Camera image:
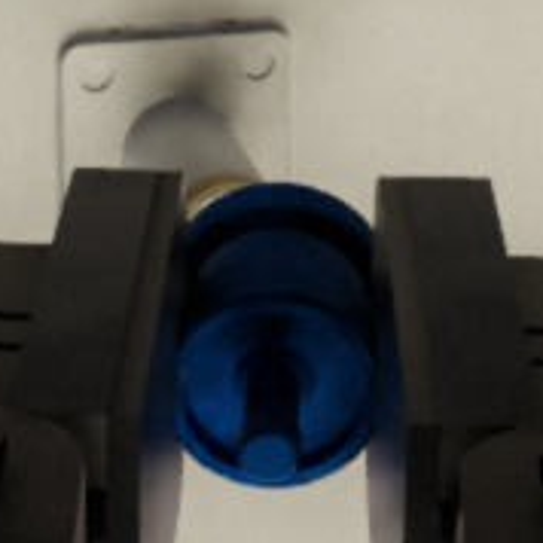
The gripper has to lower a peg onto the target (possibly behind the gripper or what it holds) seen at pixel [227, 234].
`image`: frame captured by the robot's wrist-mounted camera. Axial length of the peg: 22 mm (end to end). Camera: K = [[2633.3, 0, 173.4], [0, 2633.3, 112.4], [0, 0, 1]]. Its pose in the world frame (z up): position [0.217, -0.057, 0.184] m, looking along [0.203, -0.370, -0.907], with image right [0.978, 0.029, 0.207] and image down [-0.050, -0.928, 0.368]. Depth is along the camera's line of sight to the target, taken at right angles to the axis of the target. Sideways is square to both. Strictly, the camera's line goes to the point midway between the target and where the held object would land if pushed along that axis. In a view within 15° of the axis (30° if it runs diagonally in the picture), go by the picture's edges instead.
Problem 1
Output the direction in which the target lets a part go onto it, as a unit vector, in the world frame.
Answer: [0.00, 0.00, -1.00]
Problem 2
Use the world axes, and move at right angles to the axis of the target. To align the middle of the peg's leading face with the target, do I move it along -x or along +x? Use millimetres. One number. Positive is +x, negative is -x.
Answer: -0.7
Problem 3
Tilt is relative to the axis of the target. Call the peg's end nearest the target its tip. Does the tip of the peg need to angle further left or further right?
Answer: Further left
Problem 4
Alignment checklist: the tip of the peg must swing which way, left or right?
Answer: left
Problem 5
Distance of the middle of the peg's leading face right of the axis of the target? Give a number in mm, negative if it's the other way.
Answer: 1.7
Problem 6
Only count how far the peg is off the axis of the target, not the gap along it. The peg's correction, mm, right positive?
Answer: -1.7 mm
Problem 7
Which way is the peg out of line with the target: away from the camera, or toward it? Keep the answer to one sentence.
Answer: It is out of line toward the camera.
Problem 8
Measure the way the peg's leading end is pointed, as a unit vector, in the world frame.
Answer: [0.26, 0.05, -0.96]
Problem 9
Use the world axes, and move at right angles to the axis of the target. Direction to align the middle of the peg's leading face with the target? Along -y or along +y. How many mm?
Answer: 2.4 mm -y
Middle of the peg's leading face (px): (280, 274)
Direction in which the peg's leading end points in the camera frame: [0.06, -0.42, 0.91]
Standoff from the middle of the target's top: 11.8 mm
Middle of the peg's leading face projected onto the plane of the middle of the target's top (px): (238, 201)
